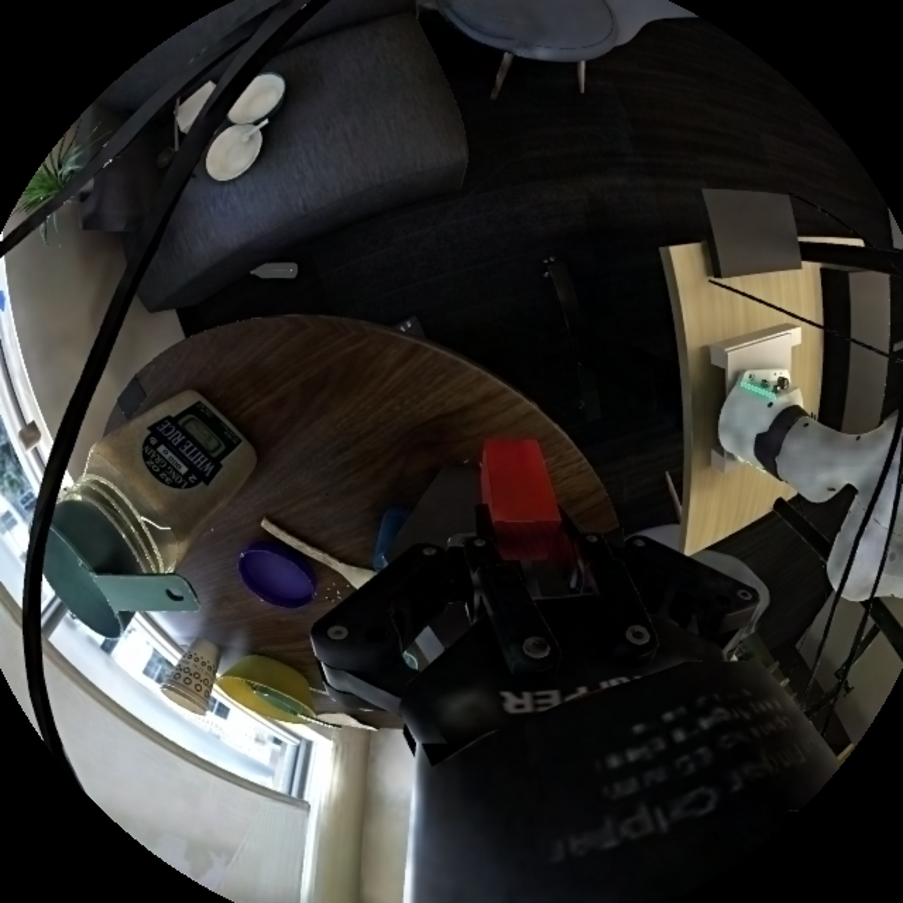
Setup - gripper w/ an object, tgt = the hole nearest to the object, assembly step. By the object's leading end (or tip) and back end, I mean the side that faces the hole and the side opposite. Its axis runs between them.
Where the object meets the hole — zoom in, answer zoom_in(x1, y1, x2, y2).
zoom_in(400, 410, 620, 630)
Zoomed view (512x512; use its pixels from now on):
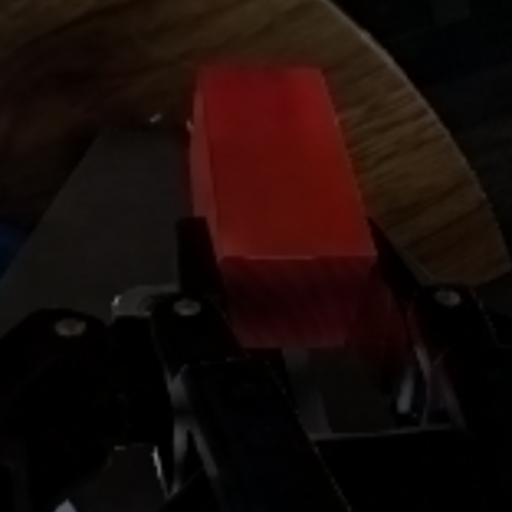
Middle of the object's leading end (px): [259, 242]
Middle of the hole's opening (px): [242, 342]
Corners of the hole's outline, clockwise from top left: [168, 264], [282, 265], [331, 436], [188, 440]
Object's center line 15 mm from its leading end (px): [269, 196]
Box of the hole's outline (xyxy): [168, 264, 331, 440]
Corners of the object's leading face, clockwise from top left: [188, 155], [301, 157], [344, 347], [204, 350]
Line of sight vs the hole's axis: 48°
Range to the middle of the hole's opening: 19.9 cm
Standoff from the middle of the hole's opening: 27 mm
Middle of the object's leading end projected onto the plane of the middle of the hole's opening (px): [243, 328]
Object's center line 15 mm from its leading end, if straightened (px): [269, 188]
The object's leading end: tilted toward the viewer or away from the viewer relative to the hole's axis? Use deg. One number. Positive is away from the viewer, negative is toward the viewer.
12
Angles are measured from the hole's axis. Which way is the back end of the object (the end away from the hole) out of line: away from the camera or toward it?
Toward it
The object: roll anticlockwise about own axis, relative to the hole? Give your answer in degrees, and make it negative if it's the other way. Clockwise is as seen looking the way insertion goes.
-1
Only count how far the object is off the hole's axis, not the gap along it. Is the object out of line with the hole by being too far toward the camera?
No
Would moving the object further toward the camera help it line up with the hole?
Yes
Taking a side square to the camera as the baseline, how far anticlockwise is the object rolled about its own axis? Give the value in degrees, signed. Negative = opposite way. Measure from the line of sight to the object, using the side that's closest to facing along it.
15
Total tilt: 12°
